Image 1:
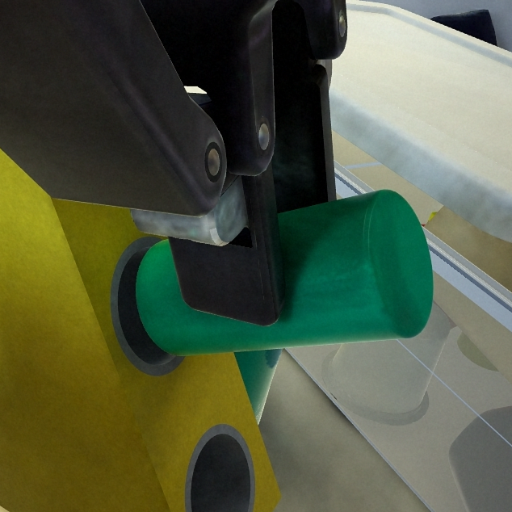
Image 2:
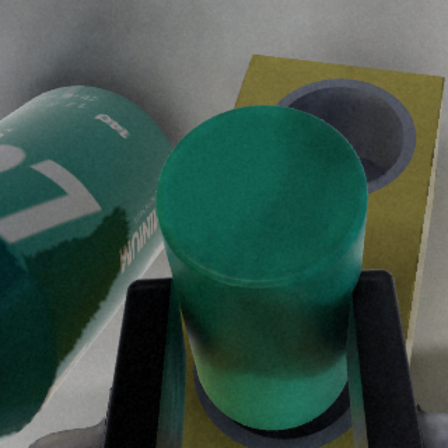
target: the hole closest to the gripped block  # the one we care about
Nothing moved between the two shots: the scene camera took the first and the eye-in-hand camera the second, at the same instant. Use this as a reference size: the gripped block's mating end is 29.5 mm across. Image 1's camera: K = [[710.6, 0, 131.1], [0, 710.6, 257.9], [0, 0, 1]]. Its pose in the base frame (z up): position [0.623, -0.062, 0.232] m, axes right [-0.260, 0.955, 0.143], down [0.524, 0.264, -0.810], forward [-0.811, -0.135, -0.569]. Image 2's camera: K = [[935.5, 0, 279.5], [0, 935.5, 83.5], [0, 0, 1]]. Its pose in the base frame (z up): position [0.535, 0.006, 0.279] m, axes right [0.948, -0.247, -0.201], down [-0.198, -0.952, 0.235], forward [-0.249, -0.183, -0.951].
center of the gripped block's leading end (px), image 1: (174, 297)
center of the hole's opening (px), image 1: (156, 305)
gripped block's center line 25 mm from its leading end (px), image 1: (256, 284)
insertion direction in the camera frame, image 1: [-0.77, 0.11, 0.63]
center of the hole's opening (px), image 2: (285, 361)
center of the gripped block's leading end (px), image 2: (274, 352)
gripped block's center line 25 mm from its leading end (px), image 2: (268, 295)
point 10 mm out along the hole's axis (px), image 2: (282, 336)
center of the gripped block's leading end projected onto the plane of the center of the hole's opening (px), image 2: (275, 364)
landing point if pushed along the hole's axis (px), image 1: (158, 299)
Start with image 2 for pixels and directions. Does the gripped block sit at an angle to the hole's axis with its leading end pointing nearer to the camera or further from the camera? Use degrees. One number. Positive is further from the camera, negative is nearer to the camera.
5
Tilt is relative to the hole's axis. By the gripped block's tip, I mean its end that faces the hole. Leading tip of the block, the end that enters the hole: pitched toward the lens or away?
Away
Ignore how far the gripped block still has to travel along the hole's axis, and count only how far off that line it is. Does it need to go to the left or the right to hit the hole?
right
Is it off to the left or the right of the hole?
left
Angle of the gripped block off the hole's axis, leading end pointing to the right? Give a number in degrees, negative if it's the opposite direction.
-1
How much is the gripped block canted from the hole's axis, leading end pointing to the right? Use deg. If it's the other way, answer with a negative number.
-1
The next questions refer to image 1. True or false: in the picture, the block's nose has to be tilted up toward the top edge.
True
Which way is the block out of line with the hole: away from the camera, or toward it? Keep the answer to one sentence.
It is out of line away from the camera.
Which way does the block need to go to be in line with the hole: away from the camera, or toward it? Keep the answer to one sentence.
It needs to go toward the camera.
